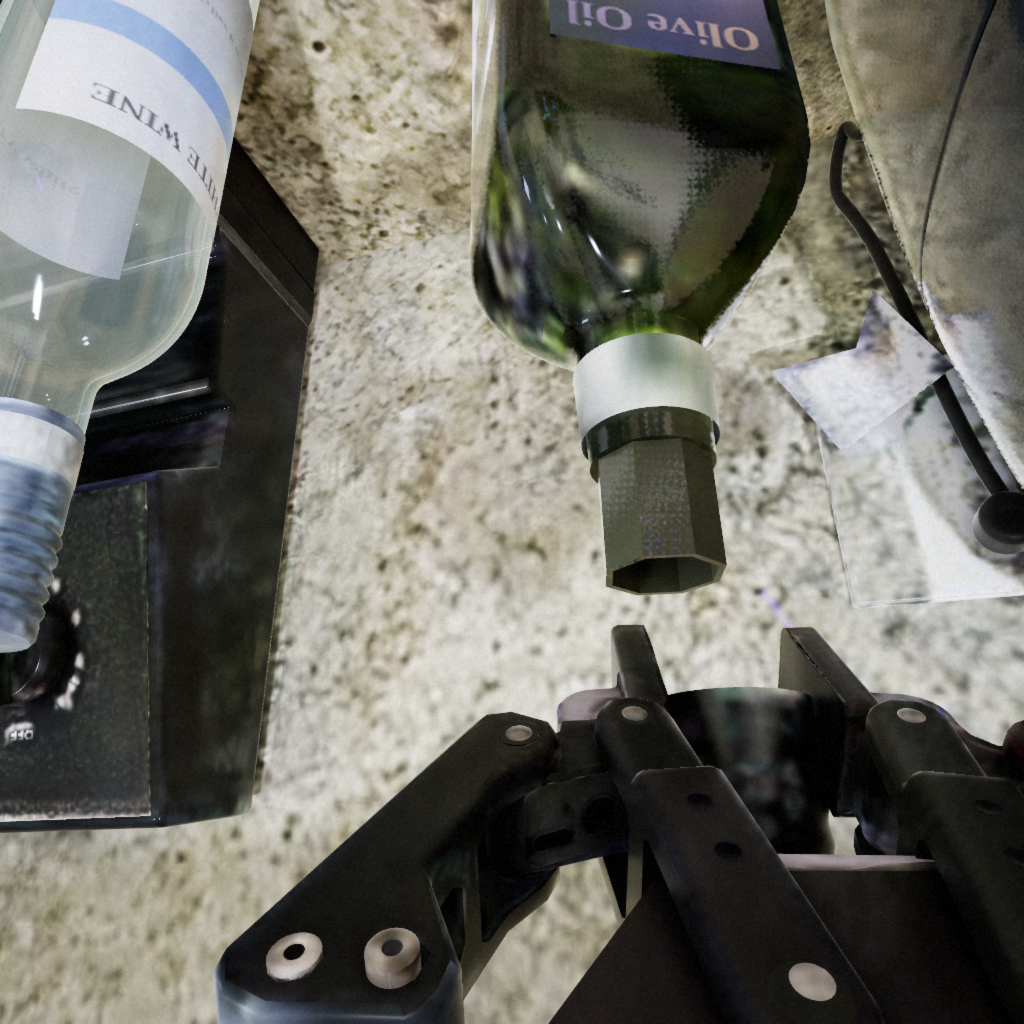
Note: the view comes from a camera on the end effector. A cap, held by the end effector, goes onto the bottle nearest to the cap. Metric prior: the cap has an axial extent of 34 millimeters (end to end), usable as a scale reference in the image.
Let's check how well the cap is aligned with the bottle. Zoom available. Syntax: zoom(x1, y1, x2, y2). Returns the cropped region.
zoom(540, 470, 860, 790)
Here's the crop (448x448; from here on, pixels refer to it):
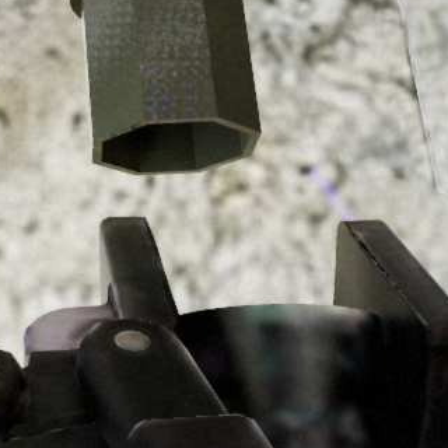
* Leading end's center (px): (264, 327)
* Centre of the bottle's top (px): (174, 148)
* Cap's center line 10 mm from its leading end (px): (272, 401)
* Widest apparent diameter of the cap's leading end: 228 px
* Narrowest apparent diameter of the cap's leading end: 42 px
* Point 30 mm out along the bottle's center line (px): (196, 357)
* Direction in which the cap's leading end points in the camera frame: [0.01, -0.91, 0.42]
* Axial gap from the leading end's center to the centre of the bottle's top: 25.5 mm
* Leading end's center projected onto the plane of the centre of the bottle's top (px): (241, 155)
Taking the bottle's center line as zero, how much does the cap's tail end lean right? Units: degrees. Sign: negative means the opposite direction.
-1
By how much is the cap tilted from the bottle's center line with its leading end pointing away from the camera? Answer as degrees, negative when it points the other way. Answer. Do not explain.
0
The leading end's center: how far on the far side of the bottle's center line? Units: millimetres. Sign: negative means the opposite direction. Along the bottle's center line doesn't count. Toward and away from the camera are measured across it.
+5.8
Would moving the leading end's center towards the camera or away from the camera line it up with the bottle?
Towards
